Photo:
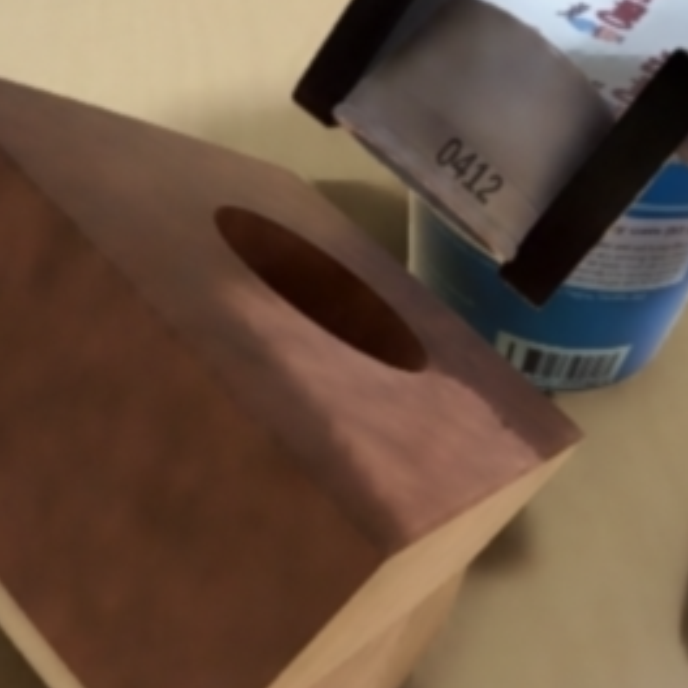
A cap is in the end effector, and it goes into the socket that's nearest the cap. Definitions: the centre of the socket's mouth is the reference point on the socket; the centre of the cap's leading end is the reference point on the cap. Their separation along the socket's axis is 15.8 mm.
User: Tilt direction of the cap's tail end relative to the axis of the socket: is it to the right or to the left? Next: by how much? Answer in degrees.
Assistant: 3° right

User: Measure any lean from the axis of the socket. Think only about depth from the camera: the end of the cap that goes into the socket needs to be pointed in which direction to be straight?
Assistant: Away from the camera

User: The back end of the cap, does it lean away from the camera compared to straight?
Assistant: Yes

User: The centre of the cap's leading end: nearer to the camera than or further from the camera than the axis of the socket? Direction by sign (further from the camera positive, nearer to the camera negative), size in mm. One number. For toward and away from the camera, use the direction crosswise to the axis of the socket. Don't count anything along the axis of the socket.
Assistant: 10.4

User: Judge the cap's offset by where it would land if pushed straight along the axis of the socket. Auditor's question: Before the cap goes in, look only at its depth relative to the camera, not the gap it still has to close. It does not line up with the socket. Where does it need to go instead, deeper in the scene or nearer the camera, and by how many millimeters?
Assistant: Nearer the camera, 10.4 mm

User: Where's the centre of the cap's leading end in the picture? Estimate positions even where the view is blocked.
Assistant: (423, 192)

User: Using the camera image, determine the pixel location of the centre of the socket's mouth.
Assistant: (324, 285)

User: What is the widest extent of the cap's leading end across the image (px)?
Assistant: 244

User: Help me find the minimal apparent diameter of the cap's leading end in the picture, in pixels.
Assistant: 16

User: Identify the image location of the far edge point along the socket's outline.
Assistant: (342, 264)

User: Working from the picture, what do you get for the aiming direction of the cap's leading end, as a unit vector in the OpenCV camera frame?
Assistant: [-0.65, 0.73, 0.20]

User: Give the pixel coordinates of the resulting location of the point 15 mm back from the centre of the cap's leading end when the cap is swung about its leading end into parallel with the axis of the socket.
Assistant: (493, 105)

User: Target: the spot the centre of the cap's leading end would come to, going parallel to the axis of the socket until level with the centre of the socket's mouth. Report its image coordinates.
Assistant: (352, 283)

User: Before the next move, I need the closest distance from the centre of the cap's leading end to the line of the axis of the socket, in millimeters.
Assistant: 10.7
